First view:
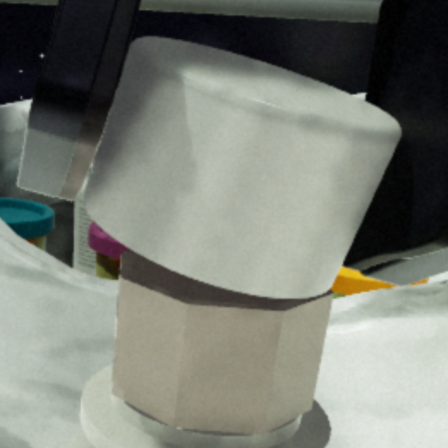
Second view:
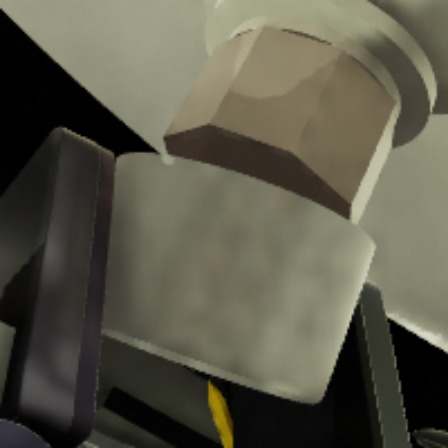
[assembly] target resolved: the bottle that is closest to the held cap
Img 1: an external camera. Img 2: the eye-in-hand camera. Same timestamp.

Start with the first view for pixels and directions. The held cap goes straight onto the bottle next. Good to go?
No. Tilt the held cap's back end 13° left and 5° to the far side, pivoting on its leading end. Shift the held cap 0.0021 m right and 0.0020 m to the near side. Then guide it straight on.
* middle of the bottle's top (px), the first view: x=221, y=270
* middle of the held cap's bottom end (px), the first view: x=208, y=231
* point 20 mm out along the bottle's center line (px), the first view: x=244, y=90
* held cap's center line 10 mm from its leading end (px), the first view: x=239, y=149
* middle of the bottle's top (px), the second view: x=256, y=192
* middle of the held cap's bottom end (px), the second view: x=243, y=209
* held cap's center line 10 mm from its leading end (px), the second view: x=213, y=293
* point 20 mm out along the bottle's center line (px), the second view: x=179, y=342
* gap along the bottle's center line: 0.0039 m
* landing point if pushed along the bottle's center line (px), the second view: x=258, y=180
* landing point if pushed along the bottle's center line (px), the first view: x=204, y=263
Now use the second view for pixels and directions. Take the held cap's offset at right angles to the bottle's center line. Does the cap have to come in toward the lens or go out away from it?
out
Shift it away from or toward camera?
Away
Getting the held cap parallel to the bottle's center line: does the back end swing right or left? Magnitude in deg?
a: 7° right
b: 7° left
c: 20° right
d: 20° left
b
